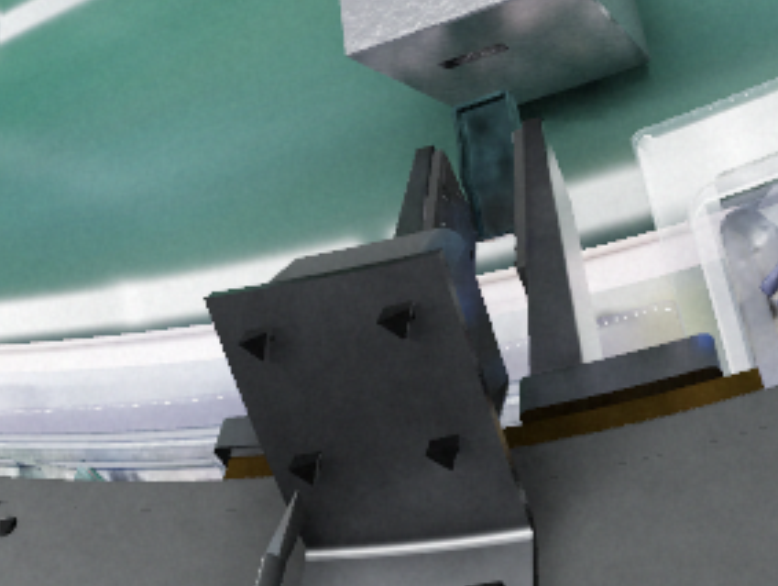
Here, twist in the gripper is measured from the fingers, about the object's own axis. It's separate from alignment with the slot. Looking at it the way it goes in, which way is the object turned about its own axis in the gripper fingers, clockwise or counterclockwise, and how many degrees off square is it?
11° counterclockwise
